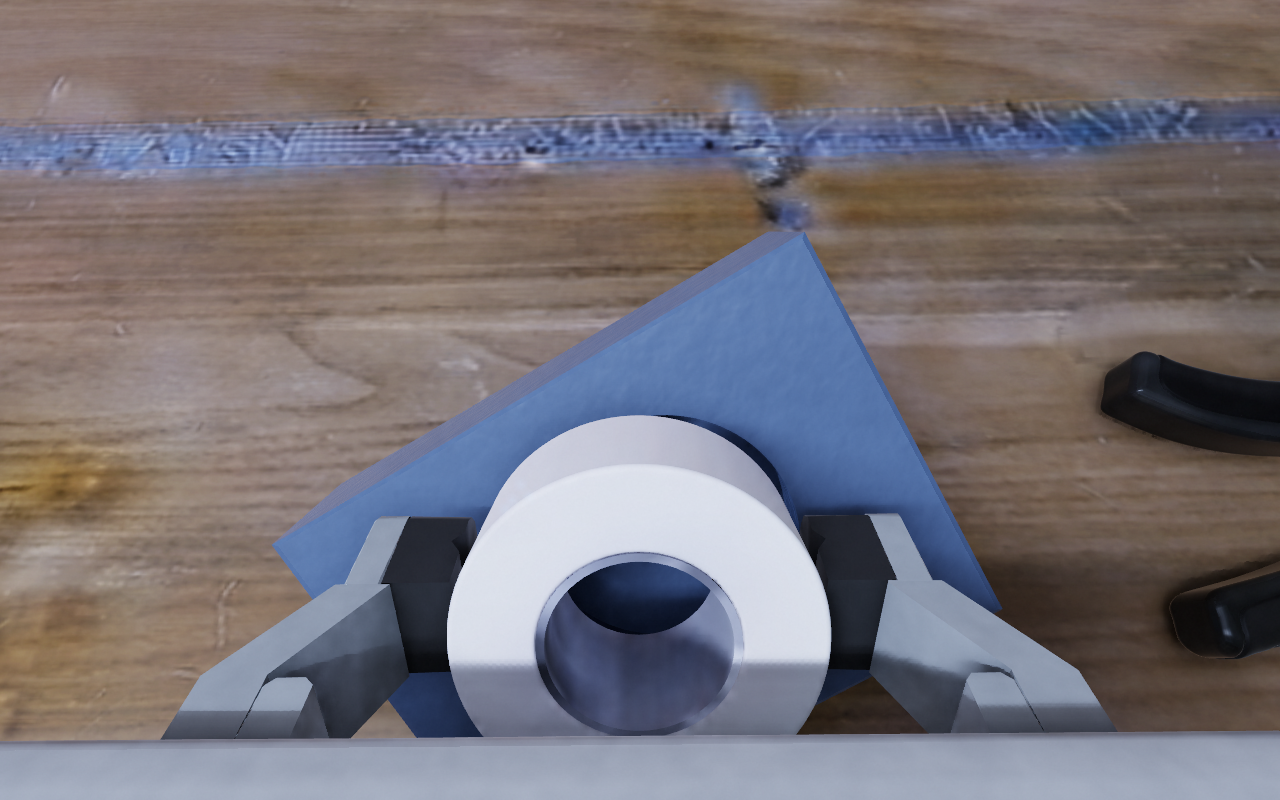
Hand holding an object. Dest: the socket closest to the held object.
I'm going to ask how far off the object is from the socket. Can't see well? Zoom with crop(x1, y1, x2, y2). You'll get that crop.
crop(340, 190, 950, 800)
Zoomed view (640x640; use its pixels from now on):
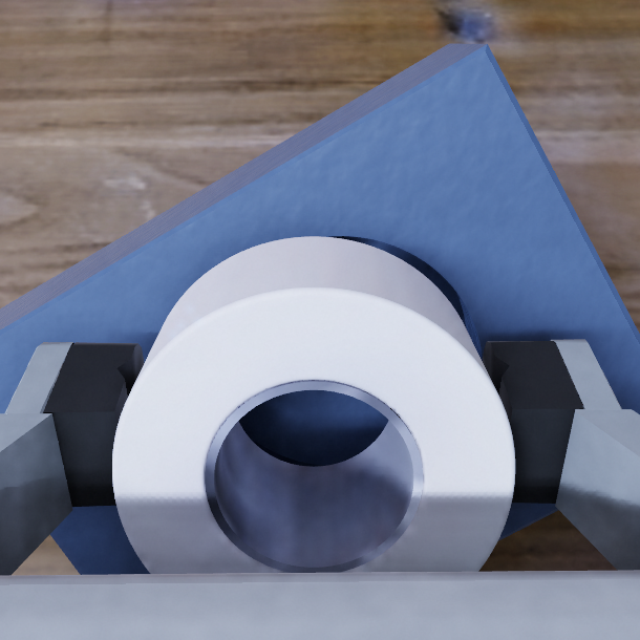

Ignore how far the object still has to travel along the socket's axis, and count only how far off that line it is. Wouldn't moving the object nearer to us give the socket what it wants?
No

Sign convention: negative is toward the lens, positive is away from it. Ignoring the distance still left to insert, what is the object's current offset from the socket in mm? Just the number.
-6

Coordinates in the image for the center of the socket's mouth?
(338, 376)

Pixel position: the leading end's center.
(313, 393)

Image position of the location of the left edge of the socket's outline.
(194, 386)

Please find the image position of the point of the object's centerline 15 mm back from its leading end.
(313, 442)

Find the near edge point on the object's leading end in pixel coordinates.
(301, 235)

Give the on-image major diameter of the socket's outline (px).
289 px

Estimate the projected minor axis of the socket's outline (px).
267 px

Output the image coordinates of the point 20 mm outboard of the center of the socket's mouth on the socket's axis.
(344, 426)

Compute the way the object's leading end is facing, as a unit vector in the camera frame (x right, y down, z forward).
[0.00, -0.25, 0.97]

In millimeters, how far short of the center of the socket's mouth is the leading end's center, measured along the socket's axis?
20 mm

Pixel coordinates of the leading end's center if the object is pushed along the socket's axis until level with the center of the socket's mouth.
(312, 348)

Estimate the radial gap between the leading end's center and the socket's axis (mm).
7 mm
